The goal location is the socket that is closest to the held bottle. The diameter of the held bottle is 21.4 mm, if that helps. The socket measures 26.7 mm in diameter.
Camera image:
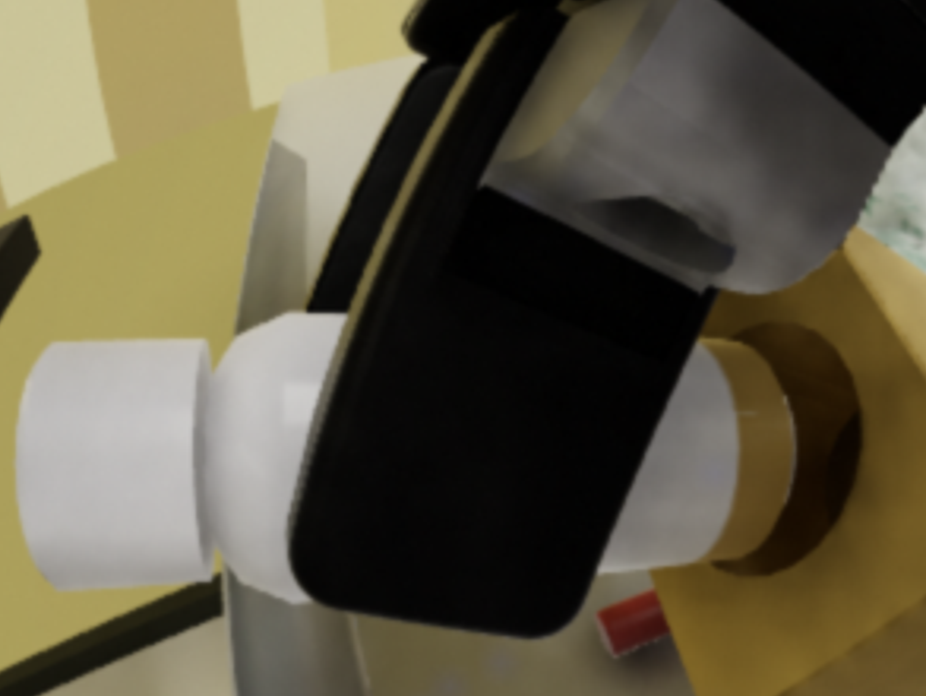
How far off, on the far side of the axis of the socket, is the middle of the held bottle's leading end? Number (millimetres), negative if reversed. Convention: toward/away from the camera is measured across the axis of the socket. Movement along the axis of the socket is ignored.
-0.2
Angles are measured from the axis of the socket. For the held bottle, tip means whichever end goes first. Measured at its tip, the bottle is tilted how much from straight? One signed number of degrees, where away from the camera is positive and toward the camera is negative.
-9°
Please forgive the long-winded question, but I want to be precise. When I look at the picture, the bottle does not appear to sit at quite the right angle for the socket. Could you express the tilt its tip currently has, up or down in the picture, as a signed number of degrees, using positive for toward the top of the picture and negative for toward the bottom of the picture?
+10°
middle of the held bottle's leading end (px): (738, 449)
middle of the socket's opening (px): (753, 446)
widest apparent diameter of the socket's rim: 261 px
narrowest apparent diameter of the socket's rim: 190 px
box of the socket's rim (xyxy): [667, 321, 862, 577]
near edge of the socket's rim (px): (858, 470)
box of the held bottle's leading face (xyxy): [684, 347, 806, 552]
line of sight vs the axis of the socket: 44°
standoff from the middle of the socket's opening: 2.3 mm
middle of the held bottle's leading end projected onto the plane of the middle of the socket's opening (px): (753, 453)
